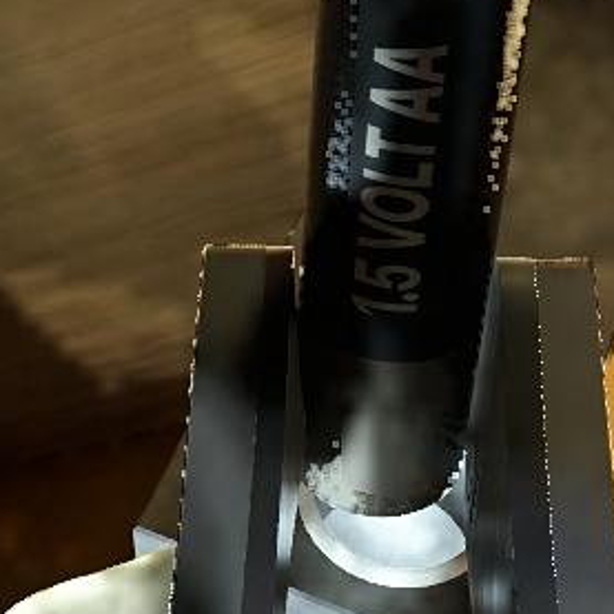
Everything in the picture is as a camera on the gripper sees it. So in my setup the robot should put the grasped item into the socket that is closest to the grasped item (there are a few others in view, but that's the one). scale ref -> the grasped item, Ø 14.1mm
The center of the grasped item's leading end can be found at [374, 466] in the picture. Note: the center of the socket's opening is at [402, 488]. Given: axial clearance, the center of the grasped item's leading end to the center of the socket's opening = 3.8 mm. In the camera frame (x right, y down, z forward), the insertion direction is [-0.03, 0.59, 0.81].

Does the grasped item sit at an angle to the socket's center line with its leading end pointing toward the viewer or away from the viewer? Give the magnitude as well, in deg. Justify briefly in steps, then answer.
If it were straight, the grasped item would be seen about 29° from end-on
It's seen about 43° from end-on
Its tail end leans 43 - 29 = 14° away from the viewer, so its leading end points toward the viewer
Answer: toward, 14°
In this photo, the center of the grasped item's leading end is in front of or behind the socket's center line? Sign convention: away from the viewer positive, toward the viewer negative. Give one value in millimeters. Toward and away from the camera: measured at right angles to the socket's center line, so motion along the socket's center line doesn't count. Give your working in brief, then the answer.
Leading end at [374, 466], socket at [402, 488]
Gap along the axis ≈ 3.8 mm
Pushed straight in, it lands at [371, 488]
Its miss has a component of 4.6 px toward the viewer
Scale that way ≈ 10.64 px/mm
Offset = 4.6 / 10.64 = 0.4 mm
Answer: -0.4
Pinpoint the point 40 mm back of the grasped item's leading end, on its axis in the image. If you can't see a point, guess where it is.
[418, 55]
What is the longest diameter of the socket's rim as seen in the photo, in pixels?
177 px
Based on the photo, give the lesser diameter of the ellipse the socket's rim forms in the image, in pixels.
156 px
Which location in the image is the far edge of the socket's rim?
[412, 413]
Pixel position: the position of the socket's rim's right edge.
[490, 502]
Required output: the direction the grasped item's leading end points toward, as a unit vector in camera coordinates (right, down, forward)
[-0.05, 0.78, 0.63]
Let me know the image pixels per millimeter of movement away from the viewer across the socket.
10.6
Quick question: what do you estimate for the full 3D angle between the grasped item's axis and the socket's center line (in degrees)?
15°
